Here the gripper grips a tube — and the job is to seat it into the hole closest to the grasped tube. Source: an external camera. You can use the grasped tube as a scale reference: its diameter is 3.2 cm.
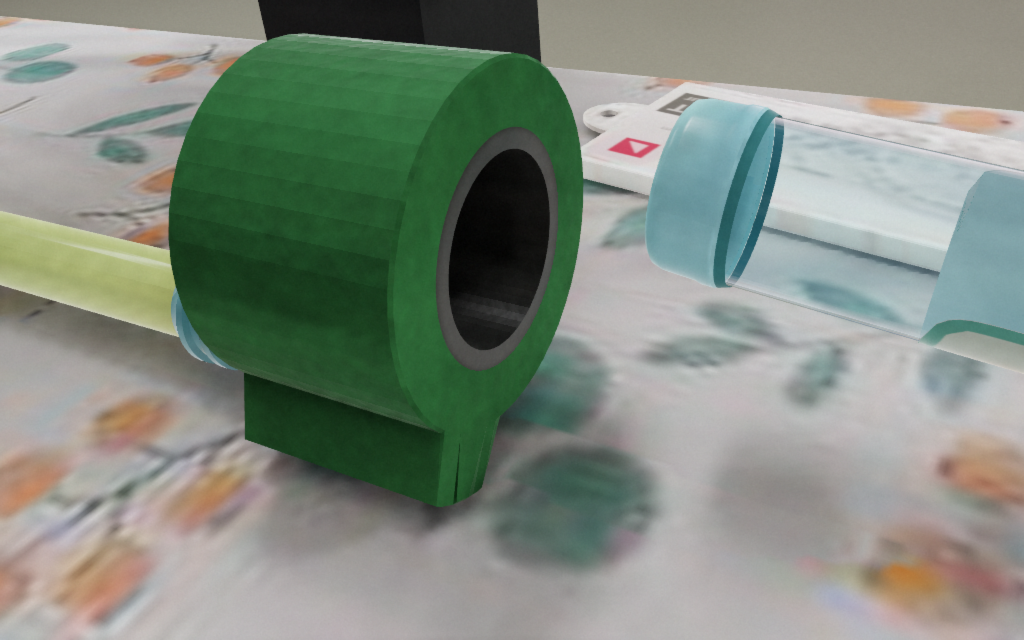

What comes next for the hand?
Swing the tube's tail end 5° toward the top of the picture and 4° toward the viewer, pivoting on its leading end. Move the tube 17 mm toward the bottom of the picture and 15 mm toward the viewer. Then guide it straight in.

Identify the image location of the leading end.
(674, 182)

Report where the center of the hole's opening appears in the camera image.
(503, 251)

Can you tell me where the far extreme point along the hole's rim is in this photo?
(546, 254)

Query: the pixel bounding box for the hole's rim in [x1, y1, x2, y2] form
[448, 148, 549, 349]

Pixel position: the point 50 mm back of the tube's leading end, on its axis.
(972, 258)

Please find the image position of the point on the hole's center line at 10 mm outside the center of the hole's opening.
(553, 261)

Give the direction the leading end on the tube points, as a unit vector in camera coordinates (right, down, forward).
[-0.88, -0.30, 0.37]

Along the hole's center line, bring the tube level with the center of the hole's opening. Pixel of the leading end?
(555, 164)

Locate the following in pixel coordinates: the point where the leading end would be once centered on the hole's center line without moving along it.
(627, 275)

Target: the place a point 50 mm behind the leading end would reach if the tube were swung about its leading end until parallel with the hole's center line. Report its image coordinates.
(981, 228)
